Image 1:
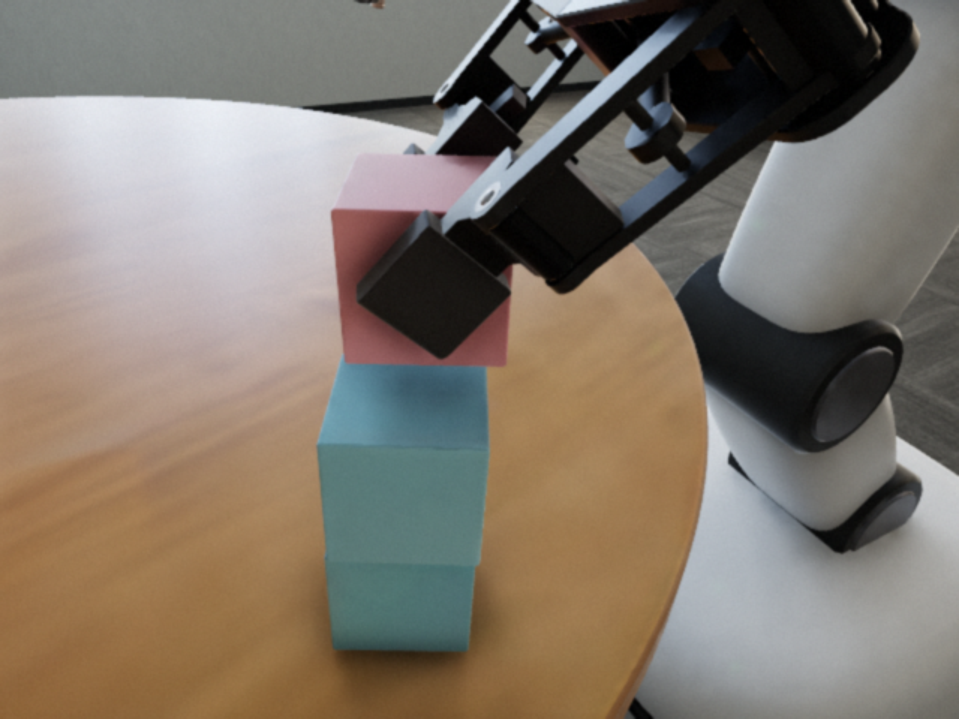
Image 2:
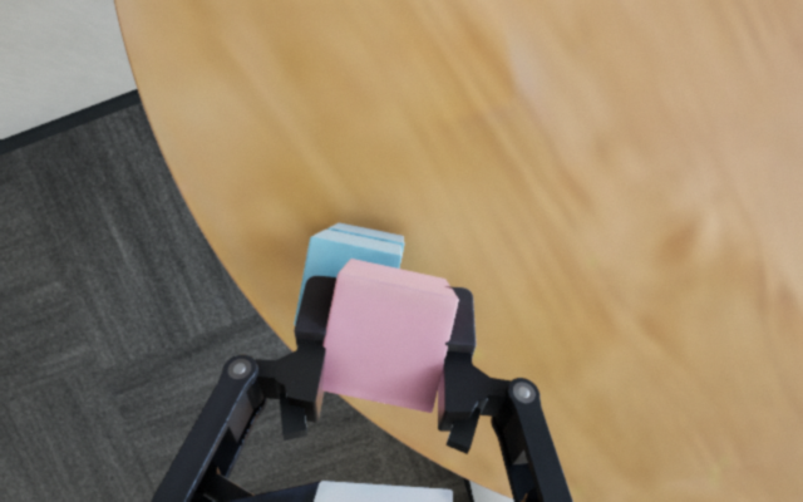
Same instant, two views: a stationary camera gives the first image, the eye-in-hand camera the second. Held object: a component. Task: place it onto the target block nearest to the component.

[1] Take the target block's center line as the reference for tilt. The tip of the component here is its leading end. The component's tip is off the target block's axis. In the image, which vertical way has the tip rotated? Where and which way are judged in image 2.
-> Down
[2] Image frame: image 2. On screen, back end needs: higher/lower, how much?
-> Lower, 2°
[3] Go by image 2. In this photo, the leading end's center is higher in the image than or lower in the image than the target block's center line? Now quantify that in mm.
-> 6.0 mm lower
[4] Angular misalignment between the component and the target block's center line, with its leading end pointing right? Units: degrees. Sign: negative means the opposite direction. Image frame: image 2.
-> 0
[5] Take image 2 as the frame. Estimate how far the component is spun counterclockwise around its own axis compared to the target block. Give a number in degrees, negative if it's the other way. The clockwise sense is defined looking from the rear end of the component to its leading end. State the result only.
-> 0
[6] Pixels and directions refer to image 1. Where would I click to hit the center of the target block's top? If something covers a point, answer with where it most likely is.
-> (409, 396)
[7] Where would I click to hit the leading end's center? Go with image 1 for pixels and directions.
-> (429, 324)
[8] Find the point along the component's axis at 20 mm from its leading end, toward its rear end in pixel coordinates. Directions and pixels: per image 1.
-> (428, 232)
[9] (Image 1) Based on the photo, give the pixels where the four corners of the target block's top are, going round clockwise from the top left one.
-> (341, 350), (487, 356), (491, 451), (314, 445)
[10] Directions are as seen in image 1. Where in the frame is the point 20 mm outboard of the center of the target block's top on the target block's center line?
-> (409, 304)
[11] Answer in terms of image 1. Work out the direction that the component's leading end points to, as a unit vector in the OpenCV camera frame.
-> [-0.03, 0.83, 0.55]
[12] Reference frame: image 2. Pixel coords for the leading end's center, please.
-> (388, 315)
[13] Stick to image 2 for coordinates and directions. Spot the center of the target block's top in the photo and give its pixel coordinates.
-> (347, 291)
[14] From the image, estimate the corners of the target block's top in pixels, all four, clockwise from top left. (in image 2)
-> (309, 235), (402, 255), (383, 345), (292, 326)
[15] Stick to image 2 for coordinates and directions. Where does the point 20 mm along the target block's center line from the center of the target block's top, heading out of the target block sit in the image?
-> (339, 306)
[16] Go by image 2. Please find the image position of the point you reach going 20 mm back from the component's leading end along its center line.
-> (386, 333)
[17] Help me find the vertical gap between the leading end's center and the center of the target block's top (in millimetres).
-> 7.5
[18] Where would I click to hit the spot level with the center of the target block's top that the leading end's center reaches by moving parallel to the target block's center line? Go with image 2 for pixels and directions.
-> (388, 309)
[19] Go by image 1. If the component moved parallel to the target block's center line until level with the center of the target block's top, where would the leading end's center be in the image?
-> (429, 355)
